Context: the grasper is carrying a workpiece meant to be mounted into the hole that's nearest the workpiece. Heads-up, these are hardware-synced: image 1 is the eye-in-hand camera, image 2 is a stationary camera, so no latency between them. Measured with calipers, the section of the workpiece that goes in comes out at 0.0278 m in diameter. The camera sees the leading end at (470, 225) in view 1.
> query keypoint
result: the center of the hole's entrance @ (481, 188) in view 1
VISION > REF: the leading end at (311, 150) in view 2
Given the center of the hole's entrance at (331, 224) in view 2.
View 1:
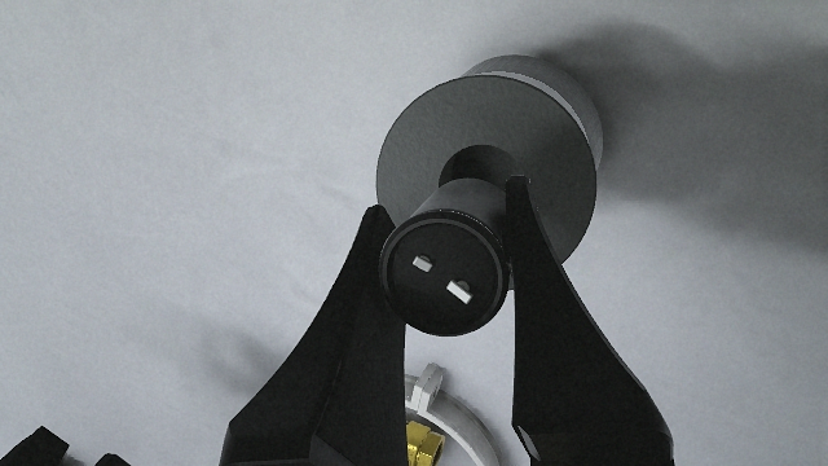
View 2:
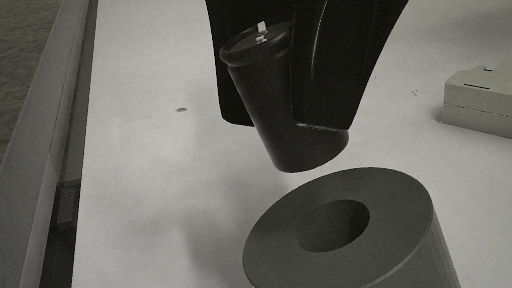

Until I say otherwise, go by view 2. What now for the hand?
Shift the workpiece 4.1 mm left and 2.1 mm towards the camera. Then slide it straight in.
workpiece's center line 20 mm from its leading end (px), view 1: (459, 245)
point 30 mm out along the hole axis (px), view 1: (469, 210)
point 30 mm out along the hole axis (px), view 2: (301, 157)
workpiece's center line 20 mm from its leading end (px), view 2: (289, 100)
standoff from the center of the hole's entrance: 29.6 mm
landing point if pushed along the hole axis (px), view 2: (340, 217)
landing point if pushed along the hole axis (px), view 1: (482, 202)
